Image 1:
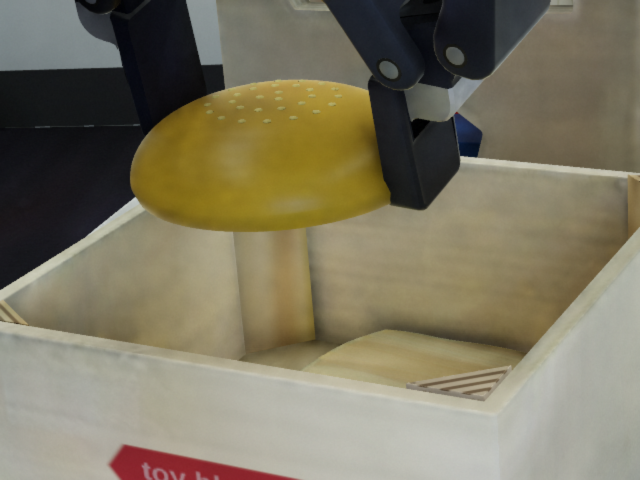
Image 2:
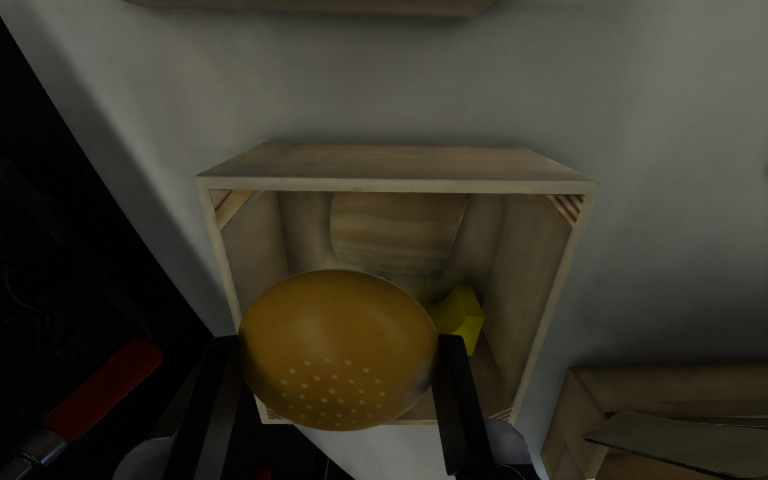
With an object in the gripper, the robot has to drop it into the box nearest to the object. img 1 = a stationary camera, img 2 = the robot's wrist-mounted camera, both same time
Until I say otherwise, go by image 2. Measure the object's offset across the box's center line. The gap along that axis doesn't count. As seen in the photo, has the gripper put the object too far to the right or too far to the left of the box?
It has put it too far to the left.
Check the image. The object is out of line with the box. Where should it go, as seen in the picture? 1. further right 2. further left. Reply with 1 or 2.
1
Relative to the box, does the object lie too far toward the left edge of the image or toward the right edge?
It lies too far toward the left edge.
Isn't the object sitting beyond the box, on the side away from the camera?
No
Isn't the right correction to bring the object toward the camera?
No
